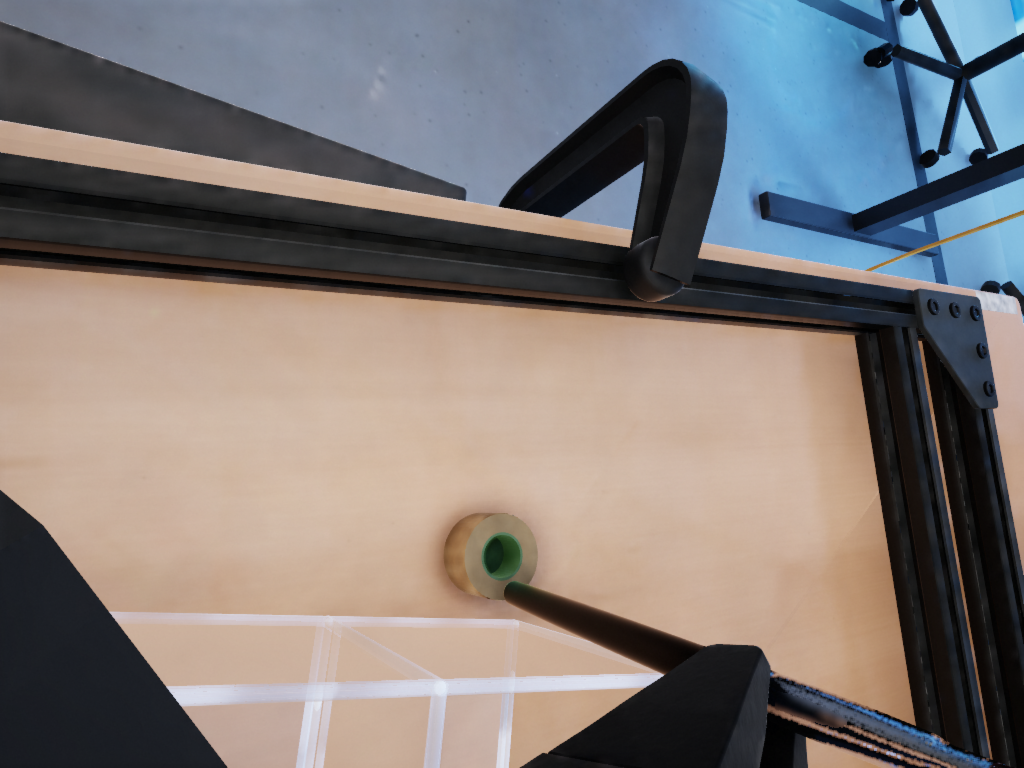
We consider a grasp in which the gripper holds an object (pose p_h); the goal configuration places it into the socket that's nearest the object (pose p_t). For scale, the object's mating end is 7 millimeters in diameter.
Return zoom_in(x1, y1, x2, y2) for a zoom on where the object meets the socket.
zoom_in(440, 520, 620, 700)
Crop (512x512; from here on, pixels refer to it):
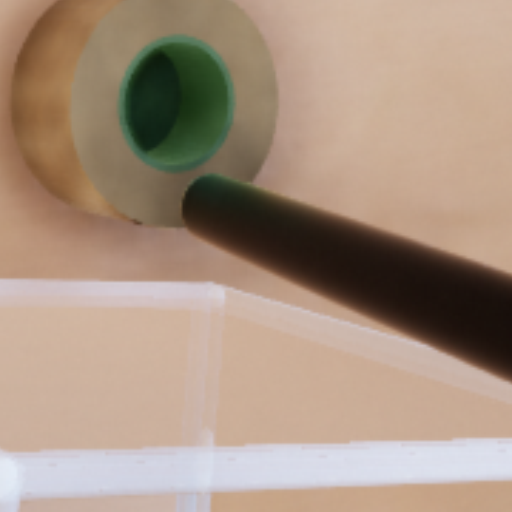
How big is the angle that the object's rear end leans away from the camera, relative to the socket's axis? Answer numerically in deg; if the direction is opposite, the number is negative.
0
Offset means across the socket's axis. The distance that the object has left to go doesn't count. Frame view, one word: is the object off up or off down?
down
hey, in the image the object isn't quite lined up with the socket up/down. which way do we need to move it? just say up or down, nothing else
up
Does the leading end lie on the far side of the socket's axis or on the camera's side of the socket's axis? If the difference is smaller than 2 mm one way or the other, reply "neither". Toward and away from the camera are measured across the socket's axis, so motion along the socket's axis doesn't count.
far side
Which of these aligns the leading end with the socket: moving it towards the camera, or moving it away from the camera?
towards
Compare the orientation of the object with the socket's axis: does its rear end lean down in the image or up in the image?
down
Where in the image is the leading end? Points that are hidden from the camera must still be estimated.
[202, 203]
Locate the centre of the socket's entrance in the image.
[177, 103]
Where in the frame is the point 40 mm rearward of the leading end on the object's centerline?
[429, 297]
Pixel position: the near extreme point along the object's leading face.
[174, 199]
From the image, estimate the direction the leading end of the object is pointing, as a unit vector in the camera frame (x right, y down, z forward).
[-0.47, 0.09, 0.88]
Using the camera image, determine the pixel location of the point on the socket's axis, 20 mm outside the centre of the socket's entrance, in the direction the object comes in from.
[278, 116]
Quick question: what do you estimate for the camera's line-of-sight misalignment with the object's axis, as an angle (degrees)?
30 deg
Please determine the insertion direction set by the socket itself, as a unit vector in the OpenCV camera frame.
[-0.49, 0.17, 0.86]
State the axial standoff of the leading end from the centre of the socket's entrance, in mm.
2 mm
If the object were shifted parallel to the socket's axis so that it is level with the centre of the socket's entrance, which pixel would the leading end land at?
[194, 202]
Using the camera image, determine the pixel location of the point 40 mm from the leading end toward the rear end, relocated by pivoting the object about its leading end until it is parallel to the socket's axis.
[437, 255]
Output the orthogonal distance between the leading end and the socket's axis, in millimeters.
10 mm
